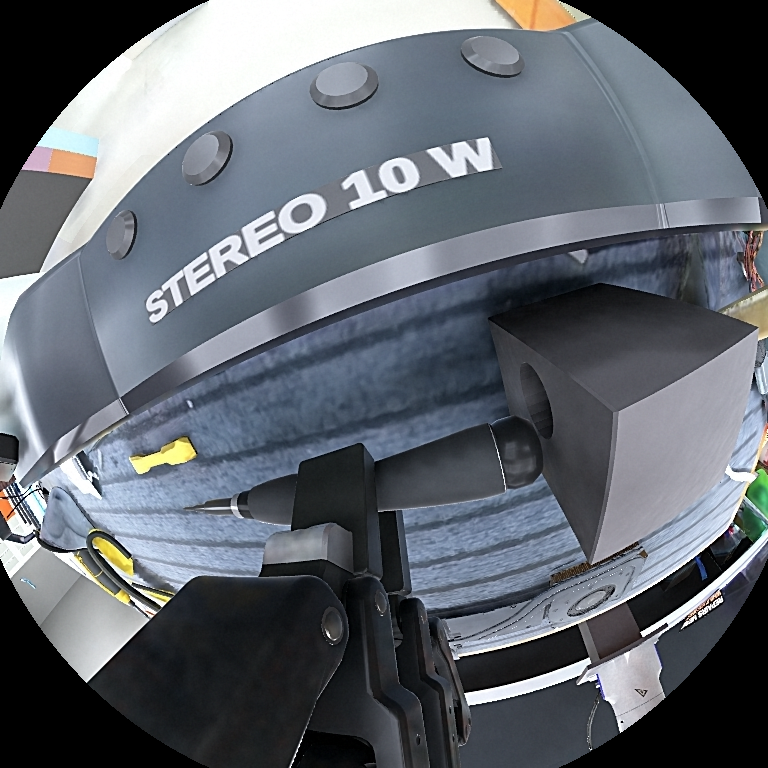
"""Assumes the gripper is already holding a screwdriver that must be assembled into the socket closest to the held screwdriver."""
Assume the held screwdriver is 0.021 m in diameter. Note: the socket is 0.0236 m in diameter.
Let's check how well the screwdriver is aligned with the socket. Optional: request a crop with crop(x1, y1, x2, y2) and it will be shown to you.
crop(330, 310, 610, 590)
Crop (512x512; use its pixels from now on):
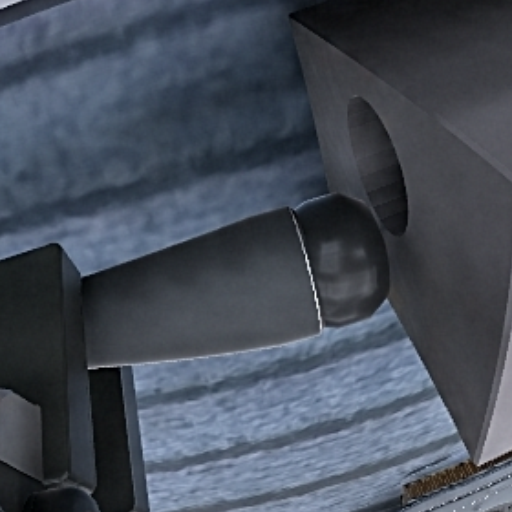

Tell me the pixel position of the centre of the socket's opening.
(376, 166)

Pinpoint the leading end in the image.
(382, 245)

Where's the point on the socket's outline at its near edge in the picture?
(396, 152)

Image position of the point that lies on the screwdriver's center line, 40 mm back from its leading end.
(142, 311)

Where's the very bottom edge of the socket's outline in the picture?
(399, 237)

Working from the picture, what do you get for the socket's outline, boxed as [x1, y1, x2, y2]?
[347, 95, 408, 237]

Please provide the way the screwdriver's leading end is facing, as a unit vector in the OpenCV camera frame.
[0.93, -0.29, -0.24]

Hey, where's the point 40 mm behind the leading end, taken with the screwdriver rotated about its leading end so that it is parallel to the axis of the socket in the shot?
(142, 322)

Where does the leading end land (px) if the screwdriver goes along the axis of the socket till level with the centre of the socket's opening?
(400, 238)

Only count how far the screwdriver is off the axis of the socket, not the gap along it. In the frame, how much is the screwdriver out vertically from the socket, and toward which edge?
12.2 mm, toward the bottom edge

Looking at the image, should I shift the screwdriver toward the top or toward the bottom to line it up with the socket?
Shift it toward the top of the image.
